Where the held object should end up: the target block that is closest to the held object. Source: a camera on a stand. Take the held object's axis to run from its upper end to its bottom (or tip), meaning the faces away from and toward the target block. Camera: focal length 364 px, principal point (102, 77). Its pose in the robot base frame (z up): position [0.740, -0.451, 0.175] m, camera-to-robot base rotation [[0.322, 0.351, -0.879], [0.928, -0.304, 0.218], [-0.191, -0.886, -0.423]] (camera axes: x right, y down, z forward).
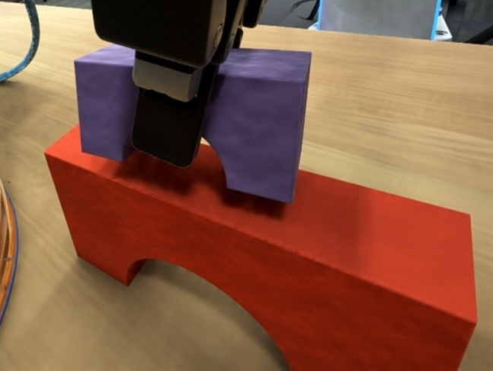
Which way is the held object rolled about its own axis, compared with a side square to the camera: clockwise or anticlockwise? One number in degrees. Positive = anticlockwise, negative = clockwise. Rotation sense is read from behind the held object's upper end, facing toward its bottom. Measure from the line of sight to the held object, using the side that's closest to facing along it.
-18

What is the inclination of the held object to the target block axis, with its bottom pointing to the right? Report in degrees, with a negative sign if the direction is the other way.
-6

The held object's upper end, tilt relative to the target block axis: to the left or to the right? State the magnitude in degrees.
6° right

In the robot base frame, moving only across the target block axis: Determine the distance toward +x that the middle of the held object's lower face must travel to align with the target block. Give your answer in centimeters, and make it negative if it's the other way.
0.40

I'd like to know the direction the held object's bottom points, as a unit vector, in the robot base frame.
[0.10, -0.17, -0.98]

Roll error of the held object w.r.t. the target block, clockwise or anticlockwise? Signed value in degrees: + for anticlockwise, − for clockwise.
9

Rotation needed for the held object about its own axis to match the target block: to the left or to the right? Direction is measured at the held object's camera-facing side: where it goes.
left

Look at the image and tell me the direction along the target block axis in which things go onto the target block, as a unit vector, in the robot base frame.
[0.00, 0.00, -1.00]

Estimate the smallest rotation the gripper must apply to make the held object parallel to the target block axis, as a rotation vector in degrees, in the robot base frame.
[10, 6, 0]

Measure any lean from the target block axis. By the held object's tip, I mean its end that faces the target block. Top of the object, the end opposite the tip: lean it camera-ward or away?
Camera-ward

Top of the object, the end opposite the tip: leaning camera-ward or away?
Away

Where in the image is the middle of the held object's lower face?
(187, 151)

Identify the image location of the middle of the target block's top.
(204, 175)

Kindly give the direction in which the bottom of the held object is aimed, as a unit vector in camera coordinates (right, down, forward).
[0.06, 0.96, 0.28]

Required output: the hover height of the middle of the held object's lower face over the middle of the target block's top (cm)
1.04

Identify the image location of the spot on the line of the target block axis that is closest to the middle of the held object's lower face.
(202, 153)

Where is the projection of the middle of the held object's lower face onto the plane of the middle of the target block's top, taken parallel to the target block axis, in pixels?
(190, 172)

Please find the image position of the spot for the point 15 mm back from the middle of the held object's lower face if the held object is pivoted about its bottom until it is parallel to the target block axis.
(184, 118)

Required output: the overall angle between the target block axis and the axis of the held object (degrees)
12
